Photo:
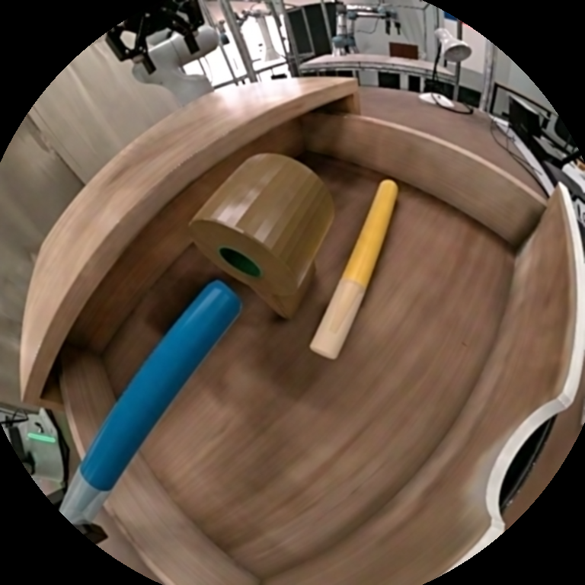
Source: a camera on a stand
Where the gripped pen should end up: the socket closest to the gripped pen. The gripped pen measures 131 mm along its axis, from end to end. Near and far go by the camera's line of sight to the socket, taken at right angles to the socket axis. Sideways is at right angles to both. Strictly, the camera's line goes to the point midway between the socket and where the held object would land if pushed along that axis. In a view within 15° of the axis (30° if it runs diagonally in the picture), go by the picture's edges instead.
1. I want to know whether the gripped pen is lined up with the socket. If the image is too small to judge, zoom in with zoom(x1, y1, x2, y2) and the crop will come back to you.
zoom(100, 200, 340, 440)
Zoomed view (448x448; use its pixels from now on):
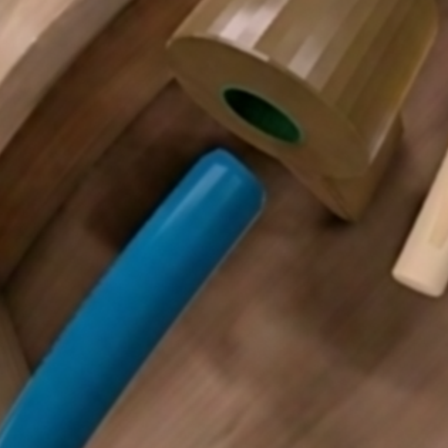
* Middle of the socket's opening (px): (260, 116)
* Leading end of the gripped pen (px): (241, 170)
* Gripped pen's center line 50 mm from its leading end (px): (79, 378)
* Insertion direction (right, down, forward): [0.44, -0.84, 0.31]
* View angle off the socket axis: 72 degrees
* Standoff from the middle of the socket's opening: 11.2 mm
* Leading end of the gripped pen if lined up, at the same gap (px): (230, 164)
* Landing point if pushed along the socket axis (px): (271, 122)
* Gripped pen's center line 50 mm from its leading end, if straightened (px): (122, 398)

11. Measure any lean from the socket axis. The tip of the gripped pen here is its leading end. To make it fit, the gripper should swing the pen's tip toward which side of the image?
Left

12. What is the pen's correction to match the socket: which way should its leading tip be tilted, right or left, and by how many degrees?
Left, 10 degrees

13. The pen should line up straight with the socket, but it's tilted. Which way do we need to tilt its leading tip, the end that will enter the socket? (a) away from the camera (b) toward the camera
b

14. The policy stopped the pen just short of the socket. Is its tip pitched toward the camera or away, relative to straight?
Its tip is pitched away from the camera.
